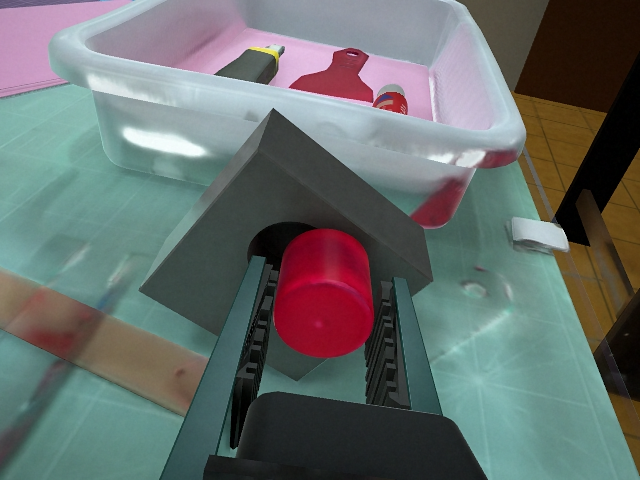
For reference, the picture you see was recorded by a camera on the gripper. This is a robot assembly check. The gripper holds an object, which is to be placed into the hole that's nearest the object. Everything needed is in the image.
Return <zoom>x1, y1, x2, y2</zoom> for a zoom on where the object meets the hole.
<zoom>220, 160, 490, 430</zoom>
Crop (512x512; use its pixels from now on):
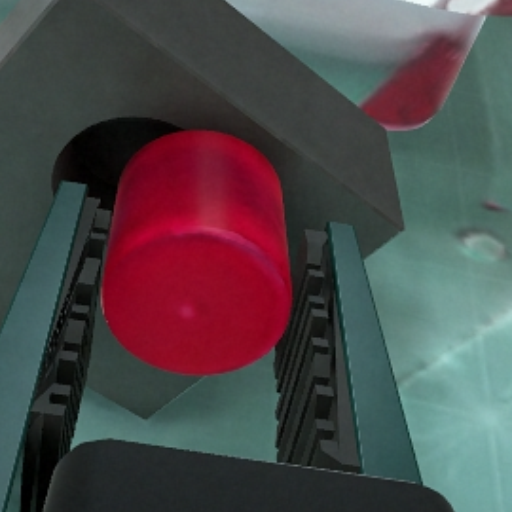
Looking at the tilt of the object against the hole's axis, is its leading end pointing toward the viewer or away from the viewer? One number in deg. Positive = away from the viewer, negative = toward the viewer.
4
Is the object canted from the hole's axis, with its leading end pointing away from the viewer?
Yes
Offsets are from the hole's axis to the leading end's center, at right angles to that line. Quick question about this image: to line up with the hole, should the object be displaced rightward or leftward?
It should be displaced leftward.
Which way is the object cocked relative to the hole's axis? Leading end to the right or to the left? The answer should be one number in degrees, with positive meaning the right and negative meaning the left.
0
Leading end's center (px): (199, 198)
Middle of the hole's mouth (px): (137, 188)
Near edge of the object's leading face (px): (209, 128)
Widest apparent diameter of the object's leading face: 165 px
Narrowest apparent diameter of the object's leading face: 131 px
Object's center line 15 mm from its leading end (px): (195, 253)
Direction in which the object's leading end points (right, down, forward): [0.05, -0.54, 0.84]
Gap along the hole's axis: 1.8 mm
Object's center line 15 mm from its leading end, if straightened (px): (194, 257)
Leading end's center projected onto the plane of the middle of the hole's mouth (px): (199, 192)
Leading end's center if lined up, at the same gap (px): (136, 194)
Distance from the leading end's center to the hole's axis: 11.0 mm
